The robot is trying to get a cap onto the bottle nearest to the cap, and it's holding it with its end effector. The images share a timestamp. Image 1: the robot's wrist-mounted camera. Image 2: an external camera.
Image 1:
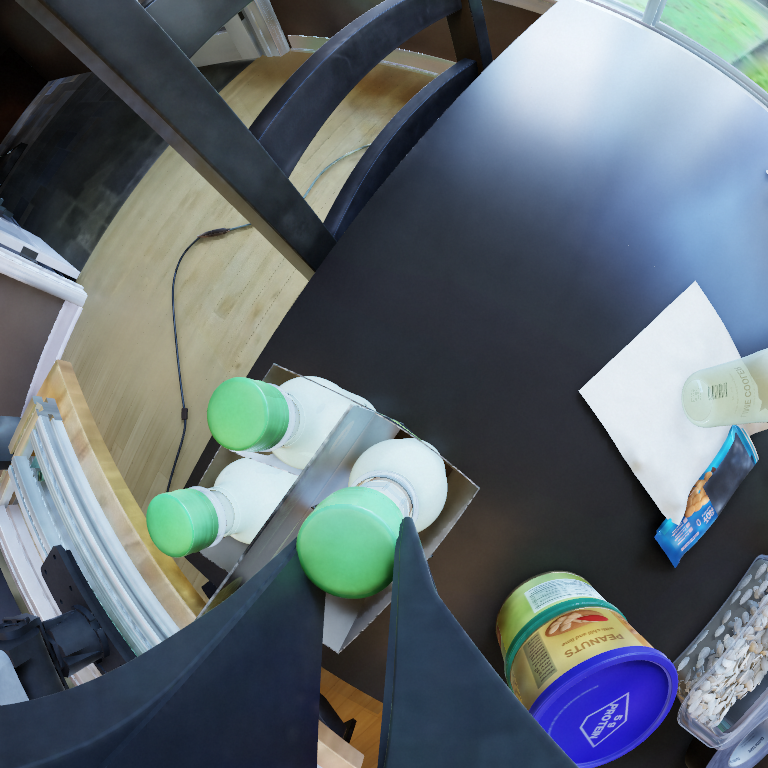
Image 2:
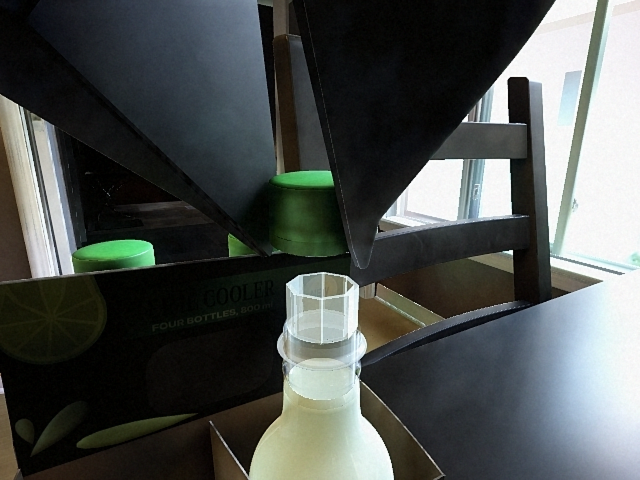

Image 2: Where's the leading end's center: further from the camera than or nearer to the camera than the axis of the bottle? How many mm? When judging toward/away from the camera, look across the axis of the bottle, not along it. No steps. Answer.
nearer, 0.5 mm

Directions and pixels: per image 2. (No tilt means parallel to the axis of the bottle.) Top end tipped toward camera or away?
toward

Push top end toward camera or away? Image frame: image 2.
away

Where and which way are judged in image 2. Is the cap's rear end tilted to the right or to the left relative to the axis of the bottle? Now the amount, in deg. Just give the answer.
0°

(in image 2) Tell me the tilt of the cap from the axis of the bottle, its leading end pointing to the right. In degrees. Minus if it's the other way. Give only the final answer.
0

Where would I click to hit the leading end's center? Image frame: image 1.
[359, 531]

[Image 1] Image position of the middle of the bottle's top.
[372, 517]

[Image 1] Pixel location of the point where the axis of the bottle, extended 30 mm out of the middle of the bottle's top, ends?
[348, 544]

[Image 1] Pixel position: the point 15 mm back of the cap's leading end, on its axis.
[347, 552]

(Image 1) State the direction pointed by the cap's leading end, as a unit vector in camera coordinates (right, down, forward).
[0.11, 0.06, 0.99]

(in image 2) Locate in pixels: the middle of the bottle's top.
[322, 284]

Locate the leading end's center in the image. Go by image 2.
[316, 238]

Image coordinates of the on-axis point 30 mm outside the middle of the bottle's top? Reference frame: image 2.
[322, 178]

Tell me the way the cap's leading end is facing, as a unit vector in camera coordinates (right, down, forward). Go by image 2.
[0.00, 0.94, 0.35]

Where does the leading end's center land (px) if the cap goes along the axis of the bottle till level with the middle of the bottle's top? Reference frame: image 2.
[316, 285]

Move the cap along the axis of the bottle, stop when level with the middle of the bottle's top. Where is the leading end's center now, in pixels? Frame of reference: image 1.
[368, 521]
